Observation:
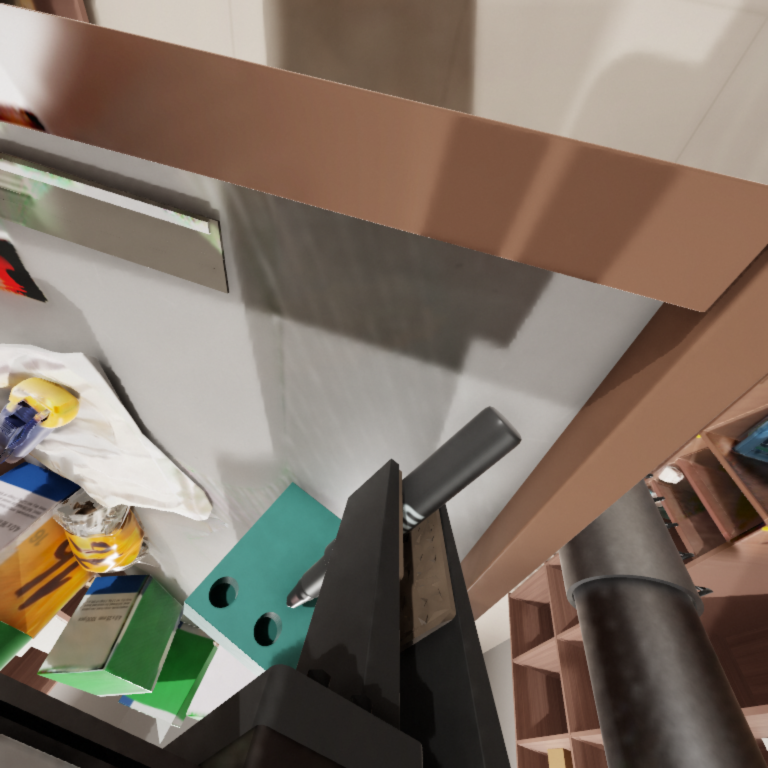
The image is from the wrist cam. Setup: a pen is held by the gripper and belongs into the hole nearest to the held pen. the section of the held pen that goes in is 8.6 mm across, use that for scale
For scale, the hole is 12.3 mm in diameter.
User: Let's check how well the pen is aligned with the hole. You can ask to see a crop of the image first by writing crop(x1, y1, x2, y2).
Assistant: crop(210, 560, 320, 670)
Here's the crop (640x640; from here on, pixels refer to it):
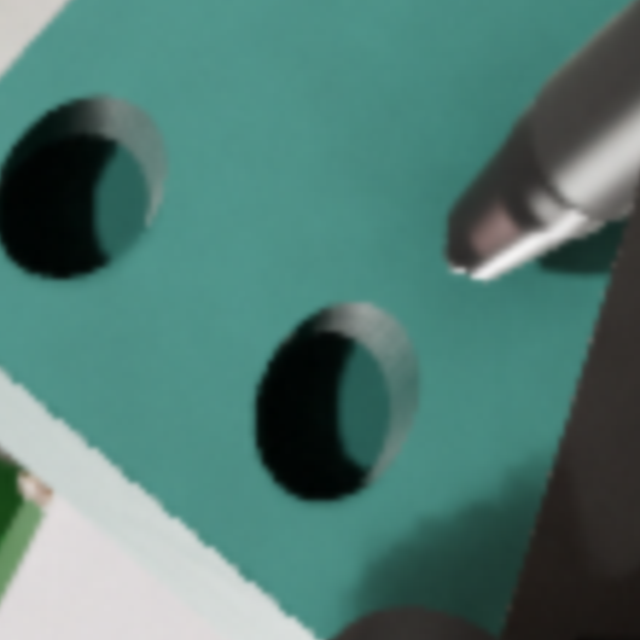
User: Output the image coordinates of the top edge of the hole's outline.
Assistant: [359, 302]
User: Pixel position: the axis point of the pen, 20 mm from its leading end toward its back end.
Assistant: [614, 122]
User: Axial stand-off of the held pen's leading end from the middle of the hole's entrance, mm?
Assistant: Can't tell exactly from nearly end-on: roughly 5 to 25 mm. A side view would settle it.
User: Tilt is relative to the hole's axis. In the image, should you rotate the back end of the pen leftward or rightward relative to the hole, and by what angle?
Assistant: Leftward, 19°
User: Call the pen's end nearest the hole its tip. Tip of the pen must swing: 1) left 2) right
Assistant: 2
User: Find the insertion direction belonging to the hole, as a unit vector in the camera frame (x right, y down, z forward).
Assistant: [-0.41, 0.66, 0.63]
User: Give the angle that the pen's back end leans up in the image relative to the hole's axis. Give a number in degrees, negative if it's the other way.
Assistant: 16
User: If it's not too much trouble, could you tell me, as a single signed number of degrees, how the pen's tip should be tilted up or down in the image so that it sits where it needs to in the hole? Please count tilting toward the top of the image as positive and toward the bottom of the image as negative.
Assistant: +16°
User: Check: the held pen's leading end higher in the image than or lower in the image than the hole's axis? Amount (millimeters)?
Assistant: higher, 6.7 mm
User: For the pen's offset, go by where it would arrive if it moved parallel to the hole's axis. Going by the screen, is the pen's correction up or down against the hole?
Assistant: The correction is down on the screen.
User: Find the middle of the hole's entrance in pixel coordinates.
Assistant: [338, 399]
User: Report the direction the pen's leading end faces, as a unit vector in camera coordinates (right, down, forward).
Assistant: [-0.67, 0.69, 0.28]
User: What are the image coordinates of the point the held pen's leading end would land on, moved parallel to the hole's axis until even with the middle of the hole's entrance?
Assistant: [411, 298]
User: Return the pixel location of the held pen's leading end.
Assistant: [452, 257]
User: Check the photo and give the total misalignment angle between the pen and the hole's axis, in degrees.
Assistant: 25°
